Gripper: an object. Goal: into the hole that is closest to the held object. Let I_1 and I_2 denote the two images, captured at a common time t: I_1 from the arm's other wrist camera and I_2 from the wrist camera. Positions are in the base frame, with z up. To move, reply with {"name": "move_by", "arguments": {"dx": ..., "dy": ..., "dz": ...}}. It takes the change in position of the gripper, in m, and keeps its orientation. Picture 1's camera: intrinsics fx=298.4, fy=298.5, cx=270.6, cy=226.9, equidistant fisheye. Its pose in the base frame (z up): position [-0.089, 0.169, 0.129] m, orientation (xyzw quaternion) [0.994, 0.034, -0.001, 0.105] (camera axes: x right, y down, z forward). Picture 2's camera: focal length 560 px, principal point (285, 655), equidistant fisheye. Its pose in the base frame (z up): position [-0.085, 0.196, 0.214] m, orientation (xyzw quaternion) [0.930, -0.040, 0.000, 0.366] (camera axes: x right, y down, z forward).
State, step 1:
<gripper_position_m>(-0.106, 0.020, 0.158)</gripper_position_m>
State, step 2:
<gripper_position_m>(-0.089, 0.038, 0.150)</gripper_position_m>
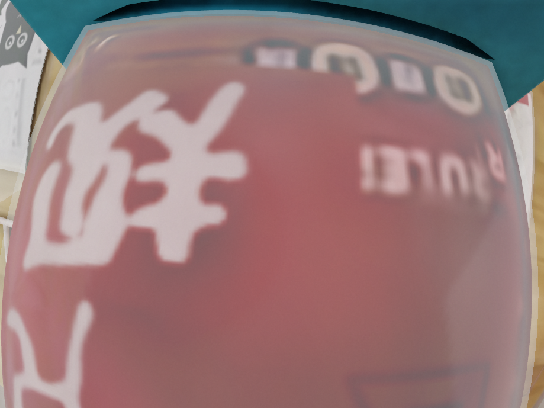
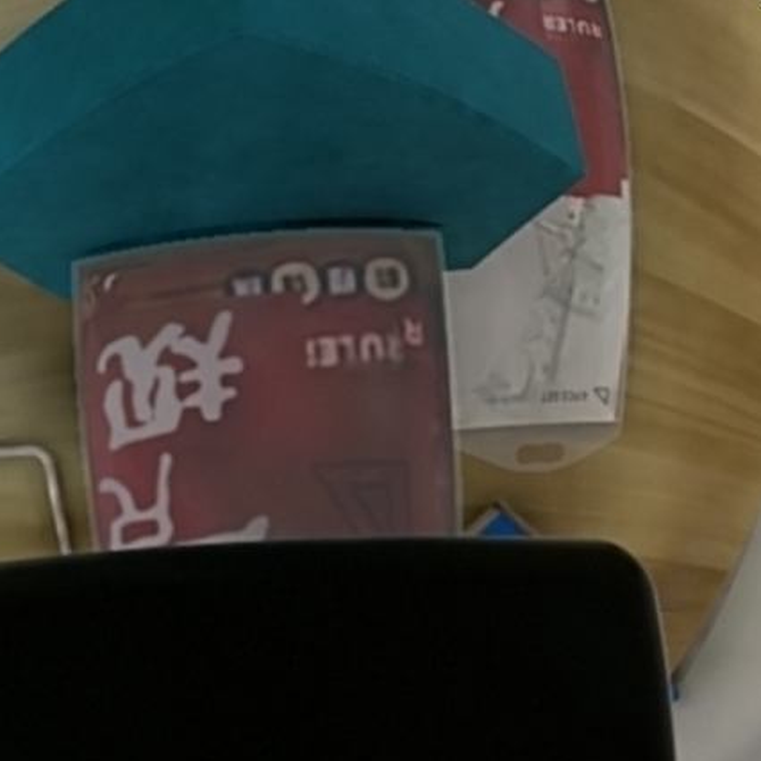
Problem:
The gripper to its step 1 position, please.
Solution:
{"name": "move_by", "arguments": {"dx": -0.017, "dy": -0.018, "dz": 0.008}}
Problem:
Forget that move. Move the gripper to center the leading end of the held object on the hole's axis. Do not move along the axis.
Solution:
{"name": "move_by", "arguments": {"dx": 0.002, "dy": 0.000, "dz": 0.000}}
